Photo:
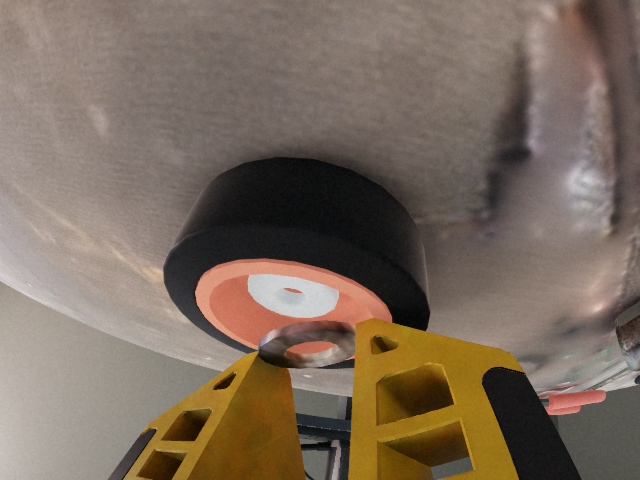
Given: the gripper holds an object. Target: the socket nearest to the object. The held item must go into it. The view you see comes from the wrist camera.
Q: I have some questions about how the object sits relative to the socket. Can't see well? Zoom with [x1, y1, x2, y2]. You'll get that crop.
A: [170, 100, 550, 480]
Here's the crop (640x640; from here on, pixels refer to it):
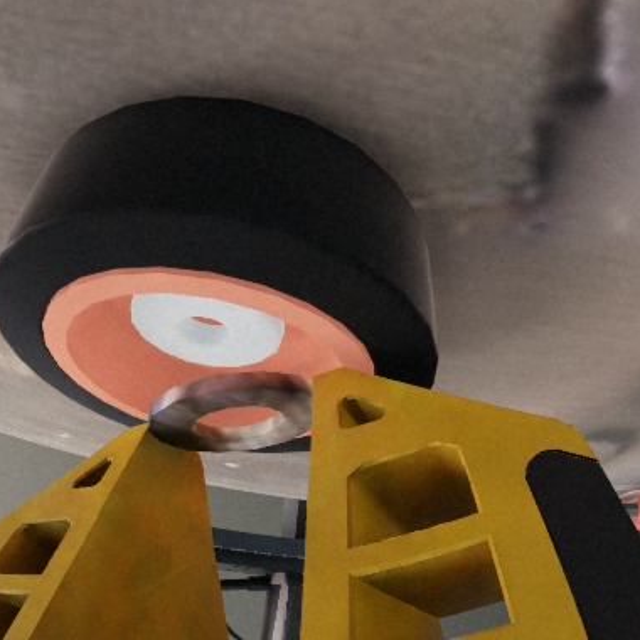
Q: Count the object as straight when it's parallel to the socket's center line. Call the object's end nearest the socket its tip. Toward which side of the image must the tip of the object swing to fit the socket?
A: Right
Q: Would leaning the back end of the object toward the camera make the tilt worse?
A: Yes
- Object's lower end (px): (237, 411)
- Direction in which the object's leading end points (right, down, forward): [-0.12, -0.75, 0.65]
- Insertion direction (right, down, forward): [0.12, -0.75, 0.65]
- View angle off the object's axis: 68°
